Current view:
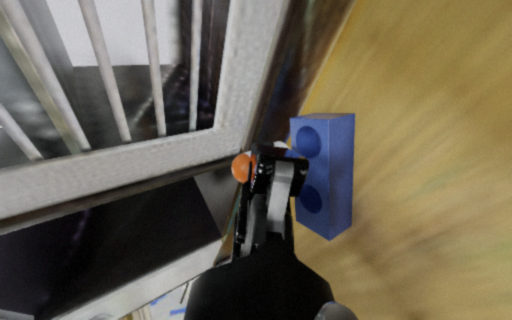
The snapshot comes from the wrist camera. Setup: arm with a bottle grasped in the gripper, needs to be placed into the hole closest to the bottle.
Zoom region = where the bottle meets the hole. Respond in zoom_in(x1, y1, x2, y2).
zoom_in(200, 70, 350, 220)
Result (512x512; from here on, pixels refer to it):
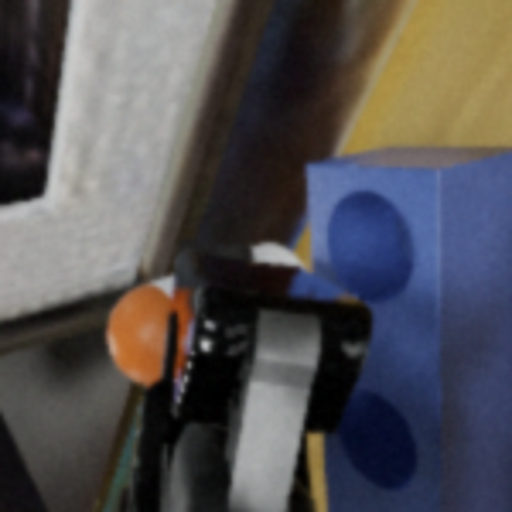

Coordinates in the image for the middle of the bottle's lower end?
x=278, y=296

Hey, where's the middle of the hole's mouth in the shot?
x=367, y=247

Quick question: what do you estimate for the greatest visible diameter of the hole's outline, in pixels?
115 px

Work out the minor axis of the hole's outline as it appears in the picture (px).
83 px

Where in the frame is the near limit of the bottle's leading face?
x=315, y=286

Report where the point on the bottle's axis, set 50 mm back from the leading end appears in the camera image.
x=146, y=338

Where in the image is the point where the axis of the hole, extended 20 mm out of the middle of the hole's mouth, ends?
x=324, y=260

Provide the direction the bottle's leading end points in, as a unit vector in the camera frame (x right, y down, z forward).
[0.80, -0.24, 0.55]

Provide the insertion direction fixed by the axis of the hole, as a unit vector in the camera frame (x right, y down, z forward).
[0.83, -0.25, 0.50]

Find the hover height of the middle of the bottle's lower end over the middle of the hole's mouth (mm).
38.8 mm

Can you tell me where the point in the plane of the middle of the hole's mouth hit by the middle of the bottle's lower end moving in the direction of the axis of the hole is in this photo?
x=364, y=269

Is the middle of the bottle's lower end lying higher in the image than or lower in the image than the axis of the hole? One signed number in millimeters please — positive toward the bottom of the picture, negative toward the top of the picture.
6.6

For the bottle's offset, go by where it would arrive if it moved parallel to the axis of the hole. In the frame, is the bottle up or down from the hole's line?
It's down from the line in the frame.

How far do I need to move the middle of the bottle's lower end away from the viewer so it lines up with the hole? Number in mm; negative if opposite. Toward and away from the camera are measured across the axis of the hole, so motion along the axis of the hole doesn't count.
-4.5
